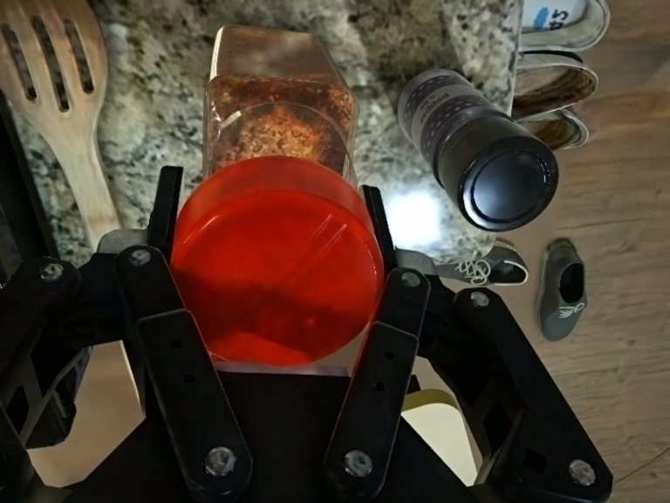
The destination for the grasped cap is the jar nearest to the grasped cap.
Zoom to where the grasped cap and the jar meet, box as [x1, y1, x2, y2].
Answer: [110, 100, 400, 390]
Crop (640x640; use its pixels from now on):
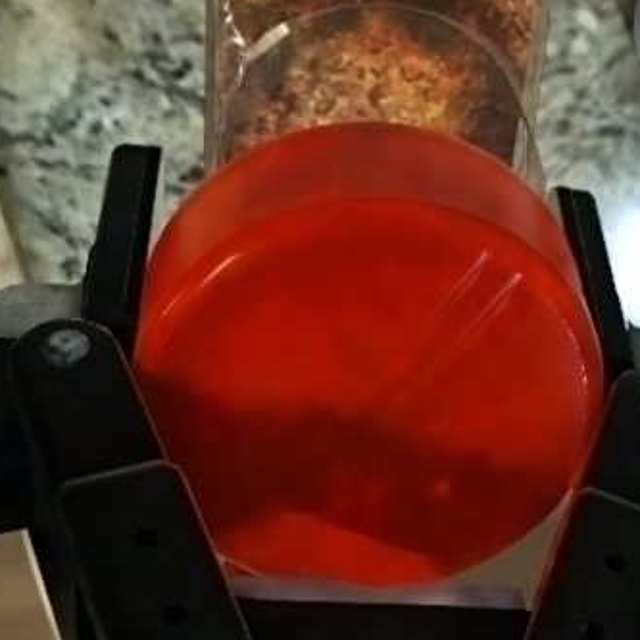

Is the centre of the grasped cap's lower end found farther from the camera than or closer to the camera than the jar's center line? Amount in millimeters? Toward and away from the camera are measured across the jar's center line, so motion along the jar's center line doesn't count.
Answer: 0.1 mm farther

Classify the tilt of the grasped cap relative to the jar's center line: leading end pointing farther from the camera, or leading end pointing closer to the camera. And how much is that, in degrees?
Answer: 1.3° closer

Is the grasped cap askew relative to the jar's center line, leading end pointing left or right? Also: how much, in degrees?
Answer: 0.2° left
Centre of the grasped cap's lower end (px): [364, 323]
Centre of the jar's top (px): [383, 215]
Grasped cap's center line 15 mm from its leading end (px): [370, 388]
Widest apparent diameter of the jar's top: 335 px
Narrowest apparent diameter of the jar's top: 303 px
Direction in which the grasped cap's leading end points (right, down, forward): [-0.13, -0.53, 0.84]
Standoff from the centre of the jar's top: 31.7 mm
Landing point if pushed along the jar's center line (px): [356, 218]
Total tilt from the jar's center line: 1.3°
